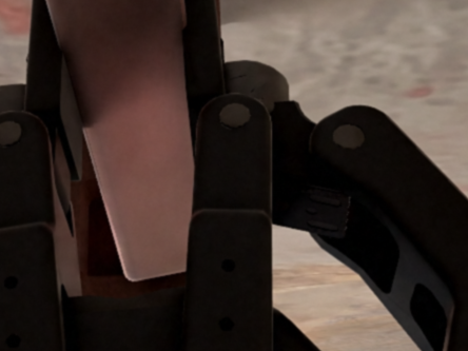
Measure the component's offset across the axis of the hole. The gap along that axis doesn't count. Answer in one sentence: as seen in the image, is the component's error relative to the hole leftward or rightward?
Its error is rightward.
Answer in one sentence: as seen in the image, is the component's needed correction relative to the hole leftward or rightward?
Its needed correction is leftward.
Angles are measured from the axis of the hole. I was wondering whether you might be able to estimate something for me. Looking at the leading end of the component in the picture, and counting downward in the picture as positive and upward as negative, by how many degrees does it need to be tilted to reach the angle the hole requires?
-18°
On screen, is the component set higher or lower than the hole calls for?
lower
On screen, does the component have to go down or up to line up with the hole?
Up
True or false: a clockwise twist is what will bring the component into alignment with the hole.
True
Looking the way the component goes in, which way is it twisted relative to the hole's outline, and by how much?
Counterclockwise, 10°
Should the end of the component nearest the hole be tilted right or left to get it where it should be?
left
